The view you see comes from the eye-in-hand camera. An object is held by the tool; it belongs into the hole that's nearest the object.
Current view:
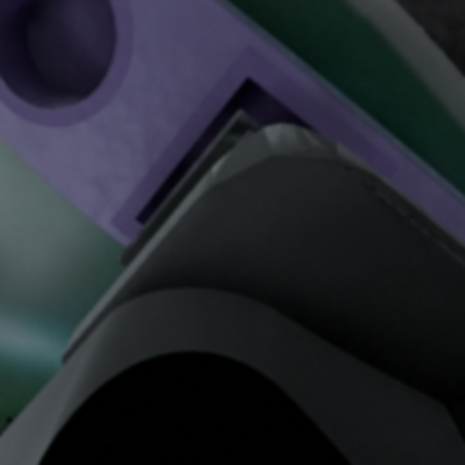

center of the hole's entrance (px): x=248, y=199
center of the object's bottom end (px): x=237, y=227
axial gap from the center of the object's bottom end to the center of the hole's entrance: 8.0 mm
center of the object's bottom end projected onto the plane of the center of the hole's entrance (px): x=240, y=215

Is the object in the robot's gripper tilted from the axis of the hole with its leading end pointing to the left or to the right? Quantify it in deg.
13.8 degrees left

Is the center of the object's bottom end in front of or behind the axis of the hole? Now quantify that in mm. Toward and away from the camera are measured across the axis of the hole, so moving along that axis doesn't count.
5.3 mm behind

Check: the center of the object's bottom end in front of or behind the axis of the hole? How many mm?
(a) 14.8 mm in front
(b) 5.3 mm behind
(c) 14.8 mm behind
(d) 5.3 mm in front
b

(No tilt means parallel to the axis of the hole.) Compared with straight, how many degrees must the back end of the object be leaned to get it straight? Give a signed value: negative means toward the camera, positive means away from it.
-3.5°

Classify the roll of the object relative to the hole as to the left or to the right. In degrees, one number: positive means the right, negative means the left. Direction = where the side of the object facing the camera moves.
+1.1

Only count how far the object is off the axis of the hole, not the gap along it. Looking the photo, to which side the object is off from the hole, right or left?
Left
